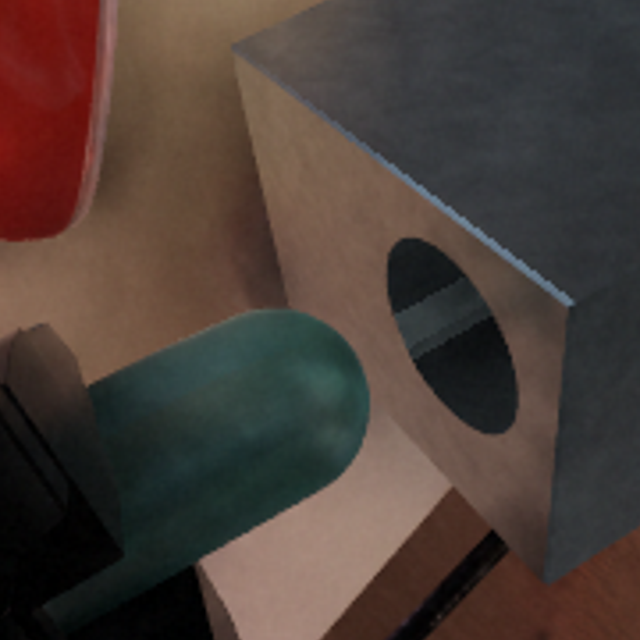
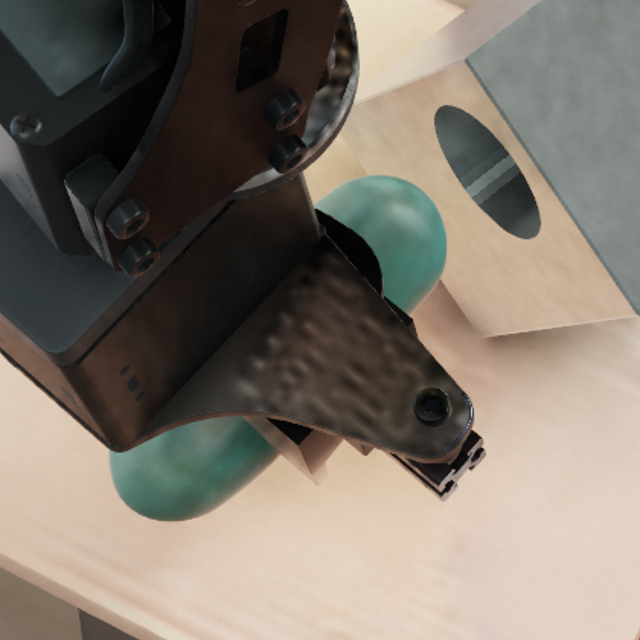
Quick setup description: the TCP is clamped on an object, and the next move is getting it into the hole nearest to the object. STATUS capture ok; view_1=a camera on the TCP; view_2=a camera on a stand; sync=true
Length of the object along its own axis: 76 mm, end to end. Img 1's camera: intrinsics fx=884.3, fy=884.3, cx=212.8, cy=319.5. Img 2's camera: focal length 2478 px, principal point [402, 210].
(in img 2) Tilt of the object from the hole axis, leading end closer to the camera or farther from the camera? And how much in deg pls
10 degrees closer

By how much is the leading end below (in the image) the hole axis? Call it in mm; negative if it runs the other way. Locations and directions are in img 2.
-4

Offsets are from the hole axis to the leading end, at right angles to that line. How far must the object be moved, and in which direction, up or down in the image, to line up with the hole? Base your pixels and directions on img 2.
4 mm down

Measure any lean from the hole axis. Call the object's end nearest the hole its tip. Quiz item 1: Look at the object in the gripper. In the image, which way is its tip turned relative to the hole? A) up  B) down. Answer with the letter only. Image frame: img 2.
A

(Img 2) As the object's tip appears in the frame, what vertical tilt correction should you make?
Tip tilted down
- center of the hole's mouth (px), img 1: [446, 338]
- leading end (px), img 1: [358, 357]
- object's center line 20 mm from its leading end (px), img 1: [211, 436]
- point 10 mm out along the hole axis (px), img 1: [379, 376]
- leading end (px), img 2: [425, 194]
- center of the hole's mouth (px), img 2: [486, 172]
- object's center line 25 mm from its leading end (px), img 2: [329, 293]
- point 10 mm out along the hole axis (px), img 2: [446, 204]
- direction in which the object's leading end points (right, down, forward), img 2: [0.68, -0.70, 0.20]
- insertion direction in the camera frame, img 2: [0.74, -0.57, 0.36]
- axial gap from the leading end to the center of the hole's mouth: 12 mm
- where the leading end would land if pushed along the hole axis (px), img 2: [472, 157]
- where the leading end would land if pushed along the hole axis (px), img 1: [438, 312]

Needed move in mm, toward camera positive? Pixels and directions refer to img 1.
-2 mm

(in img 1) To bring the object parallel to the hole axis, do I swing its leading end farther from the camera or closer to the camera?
farther

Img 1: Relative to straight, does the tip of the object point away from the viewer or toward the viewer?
toward
